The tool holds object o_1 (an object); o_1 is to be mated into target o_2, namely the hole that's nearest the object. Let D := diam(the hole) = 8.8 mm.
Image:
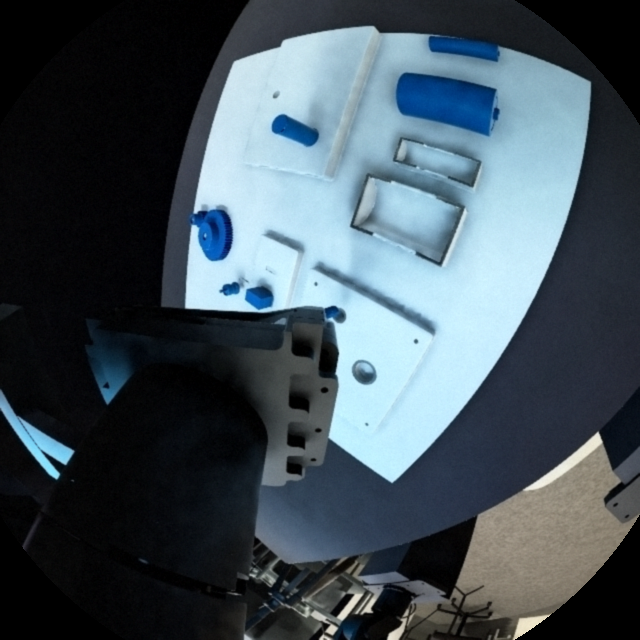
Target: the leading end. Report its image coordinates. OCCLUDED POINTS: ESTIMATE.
(334, 310)

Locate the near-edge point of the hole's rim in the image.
(343, 313)

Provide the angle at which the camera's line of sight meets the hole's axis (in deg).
35

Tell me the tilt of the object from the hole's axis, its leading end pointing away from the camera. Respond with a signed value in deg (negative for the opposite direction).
-7

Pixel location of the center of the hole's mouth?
(339, 315)

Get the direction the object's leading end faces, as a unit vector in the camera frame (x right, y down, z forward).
[0.67, -0.25, 0.69]

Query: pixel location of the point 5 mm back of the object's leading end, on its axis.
(330, 312)

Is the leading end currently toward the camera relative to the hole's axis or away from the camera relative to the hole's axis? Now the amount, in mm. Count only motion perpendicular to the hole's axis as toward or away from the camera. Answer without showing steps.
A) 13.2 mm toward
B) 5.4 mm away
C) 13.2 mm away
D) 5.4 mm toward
D

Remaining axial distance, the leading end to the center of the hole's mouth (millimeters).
10.9 mm

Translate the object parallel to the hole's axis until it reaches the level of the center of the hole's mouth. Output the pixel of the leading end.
(342, 307)

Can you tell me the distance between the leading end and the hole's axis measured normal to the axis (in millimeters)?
7.2
